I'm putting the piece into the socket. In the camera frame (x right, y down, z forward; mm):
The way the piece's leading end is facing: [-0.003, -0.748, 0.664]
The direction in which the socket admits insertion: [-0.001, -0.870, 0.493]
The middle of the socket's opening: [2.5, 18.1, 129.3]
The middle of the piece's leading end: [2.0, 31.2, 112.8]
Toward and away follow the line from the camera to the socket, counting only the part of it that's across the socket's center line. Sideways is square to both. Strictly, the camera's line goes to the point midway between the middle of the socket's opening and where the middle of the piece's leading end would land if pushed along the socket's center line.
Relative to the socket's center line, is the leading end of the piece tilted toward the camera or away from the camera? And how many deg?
12° away
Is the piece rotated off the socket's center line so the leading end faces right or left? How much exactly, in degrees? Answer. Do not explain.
0°
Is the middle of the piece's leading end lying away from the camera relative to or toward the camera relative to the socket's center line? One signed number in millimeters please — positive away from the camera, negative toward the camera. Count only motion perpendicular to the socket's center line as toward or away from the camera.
-7.9
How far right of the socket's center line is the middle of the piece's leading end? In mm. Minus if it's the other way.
-0.3
